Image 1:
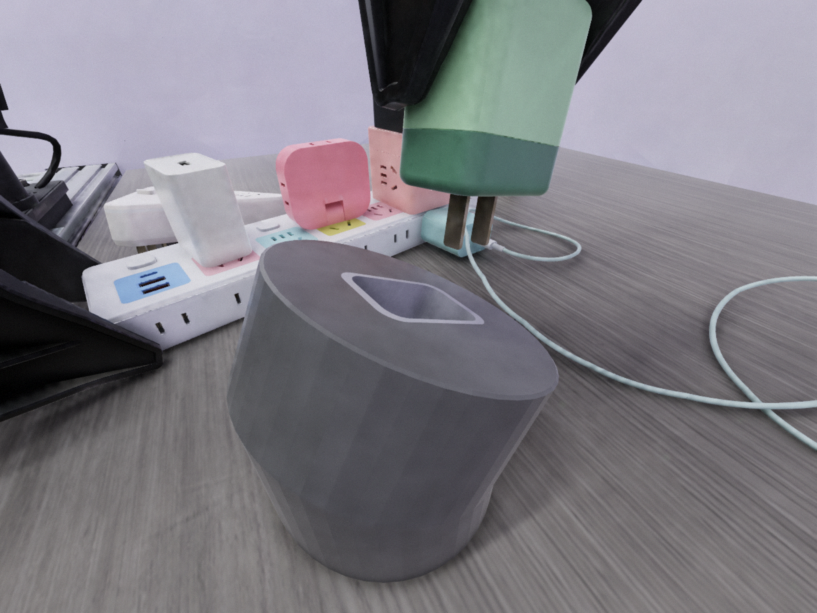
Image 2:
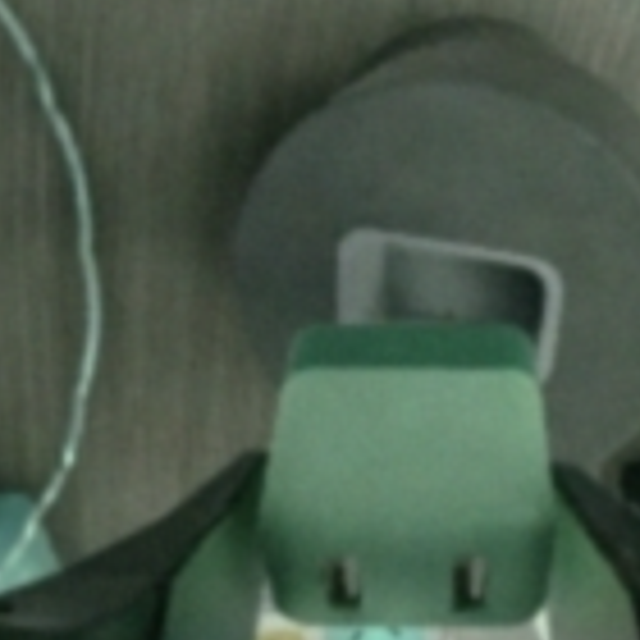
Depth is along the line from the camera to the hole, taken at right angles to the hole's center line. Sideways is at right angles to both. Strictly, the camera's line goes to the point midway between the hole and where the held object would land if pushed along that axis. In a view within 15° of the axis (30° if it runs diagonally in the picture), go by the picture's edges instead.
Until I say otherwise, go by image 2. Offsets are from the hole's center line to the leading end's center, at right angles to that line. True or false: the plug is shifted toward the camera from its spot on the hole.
True
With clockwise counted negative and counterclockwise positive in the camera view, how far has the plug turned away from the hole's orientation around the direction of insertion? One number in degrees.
+3°
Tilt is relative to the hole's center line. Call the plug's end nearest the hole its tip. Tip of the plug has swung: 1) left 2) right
1
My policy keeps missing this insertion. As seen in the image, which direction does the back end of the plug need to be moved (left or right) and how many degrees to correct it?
Left, 17 degrees
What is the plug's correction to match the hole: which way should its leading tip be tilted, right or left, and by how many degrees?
Right, 17 degrees
